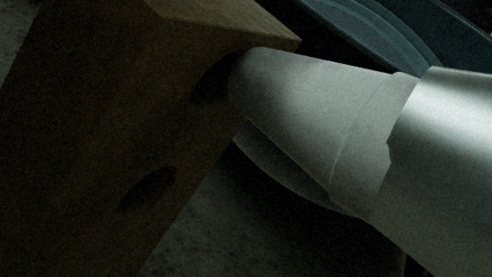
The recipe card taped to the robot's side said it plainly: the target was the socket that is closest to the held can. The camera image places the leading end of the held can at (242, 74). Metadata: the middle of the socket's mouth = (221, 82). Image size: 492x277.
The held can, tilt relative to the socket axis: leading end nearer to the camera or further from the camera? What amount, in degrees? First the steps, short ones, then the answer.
If it were straight, the held can would be seen about 67° from end-on
It's seen about 61° from end-on
Its back end leans 67 - 61 = 6° nearer to the camera, so its leading end points further from the camera
So: Further, 6 deg
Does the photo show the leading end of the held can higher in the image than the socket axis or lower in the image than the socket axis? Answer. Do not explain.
Higher
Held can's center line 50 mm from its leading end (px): (417, 156)
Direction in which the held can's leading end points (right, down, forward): [-0.81, -0.39, 0.44]
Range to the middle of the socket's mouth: 13.2 cm
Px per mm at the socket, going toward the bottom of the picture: 3.6
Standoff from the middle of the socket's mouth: 2.7 mm
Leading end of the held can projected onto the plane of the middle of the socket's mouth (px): (235, 68)
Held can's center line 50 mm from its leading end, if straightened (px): (386, 205)
